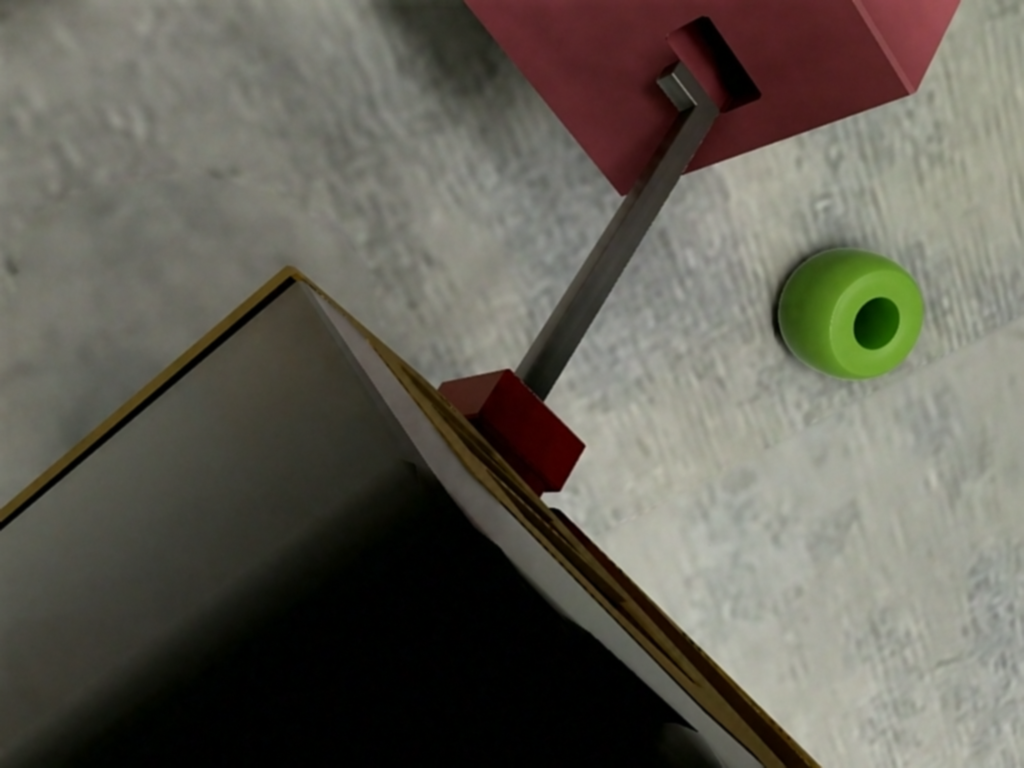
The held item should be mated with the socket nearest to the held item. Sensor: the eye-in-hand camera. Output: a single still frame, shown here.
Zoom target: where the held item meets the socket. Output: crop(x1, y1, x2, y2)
crop(540, 0, 850, 310)
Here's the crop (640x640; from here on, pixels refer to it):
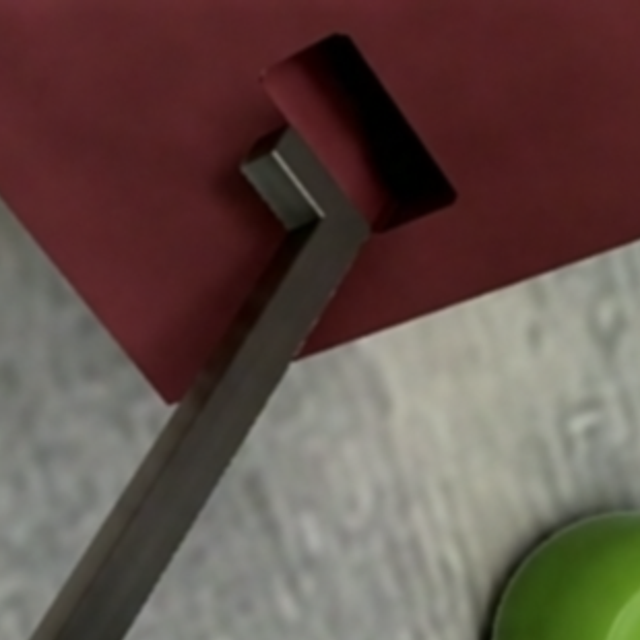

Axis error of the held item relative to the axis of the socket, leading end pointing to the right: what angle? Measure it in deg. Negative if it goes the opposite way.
-1

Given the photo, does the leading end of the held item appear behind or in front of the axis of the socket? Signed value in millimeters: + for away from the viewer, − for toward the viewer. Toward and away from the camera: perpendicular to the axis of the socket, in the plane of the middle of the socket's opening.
4.2

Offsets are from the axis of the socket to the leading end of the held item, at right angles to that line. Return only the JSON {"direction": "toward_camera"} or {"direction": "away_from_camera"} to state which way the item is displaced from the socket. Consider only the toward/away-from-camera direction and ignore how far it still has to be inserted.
{"direction": "away_from_camera"}

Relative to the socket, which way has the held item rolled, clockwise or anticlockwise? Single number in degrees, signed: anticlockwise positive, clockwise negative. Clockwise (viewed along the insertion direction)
1

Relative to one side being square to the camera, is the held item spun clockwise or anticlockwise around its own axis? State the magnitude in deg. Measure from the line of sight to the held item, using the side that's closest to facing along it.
clockwise, 26°
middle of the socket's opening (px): (358, 137)
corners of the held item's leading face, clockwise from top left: (256, 137), (292, 118), (375, 228), (338, 244)
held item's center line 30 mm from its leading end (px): (93, 532)
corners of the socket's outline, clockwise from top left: (254, 74), (343, 28), (462, 200), (371, 237)
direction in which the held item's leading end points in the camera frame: [0.48, -0.75, 0.45]

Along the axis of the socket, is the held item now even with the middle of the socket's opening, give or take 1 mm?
yes
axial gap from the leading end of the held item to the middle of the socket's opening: 0.4 mm
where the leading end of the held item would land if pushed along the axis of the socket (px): (319, 178)
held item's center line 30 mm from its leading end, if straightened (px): (89, 528)
